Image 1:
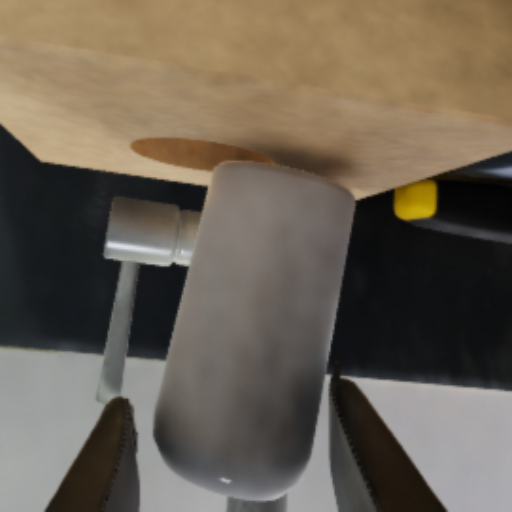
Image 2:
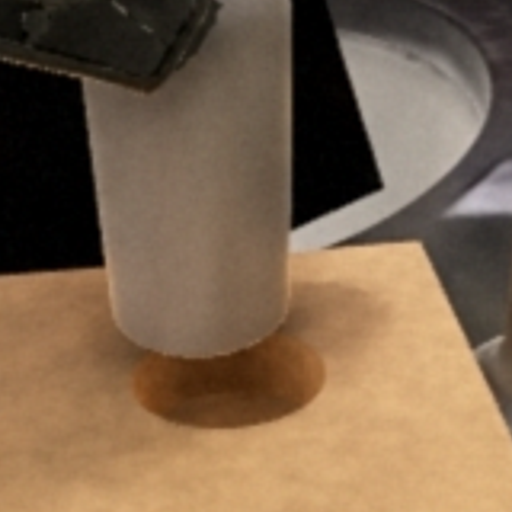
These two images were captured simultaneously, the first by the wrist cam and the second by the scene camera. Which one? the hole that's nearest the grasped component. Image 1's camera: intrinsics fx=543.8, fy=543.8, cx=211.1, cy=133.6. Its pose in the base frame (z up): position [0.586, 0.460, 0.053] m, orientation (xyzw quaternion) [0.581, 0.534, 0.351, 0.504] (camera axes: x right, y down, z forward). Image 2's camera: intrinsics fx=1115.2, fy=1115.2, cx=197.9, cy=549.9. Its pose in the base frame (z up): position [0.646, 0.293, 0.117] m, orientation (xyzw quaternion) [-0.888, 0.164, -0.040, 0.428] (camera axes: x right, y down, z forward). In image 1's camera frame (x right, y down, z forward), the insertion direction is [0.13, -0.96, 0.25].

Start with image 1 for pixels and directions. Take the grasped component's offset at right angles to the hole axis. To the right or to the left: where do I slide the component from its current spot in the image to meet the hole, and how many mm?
To the left, 17.1 mm

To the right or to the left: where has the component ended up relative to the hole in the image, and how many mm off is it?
To the right, 17.1 mm

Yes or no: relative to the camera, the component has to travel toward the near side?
No

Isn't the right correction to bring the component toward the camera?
No

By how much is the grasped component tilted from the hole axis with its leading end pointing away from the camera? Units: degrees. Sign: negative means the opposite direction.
0

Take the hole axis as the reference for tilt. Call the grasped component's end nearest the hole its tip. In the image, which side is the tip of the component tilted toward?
Right

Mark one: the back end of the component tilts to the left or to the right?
left
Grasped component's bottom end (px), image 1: (284, 179)
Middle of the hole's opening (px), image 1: (202, 157)
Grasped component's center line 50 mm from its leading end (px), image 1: (227, 448)
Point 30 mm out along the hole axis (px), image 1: (181, 308)
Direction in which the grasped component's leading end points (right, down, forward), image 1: [0.24, -0.94, 0.24]
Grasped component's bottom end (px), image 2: (201, 310)
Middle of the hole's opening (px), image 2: (228, 375)
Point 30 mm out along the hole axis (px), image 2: (216, 183)
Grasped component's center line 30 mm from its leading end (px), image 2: (190, 132)
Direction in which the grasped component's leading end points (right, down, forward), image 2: [0.06, 0.70, 0.71]
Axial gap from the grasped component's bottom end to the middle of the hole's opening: 2.7 mm
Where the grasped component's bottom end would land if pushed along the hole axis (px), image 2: (202, 325)
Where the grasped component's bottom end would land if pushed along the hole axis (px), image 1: (285, 166)

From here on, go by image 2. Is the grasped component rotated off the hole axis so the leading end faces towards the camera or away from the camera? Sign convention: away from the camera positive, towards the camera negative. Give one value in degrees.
+6

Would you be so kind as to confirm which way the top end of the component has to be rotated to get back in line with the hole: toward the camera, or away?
Away
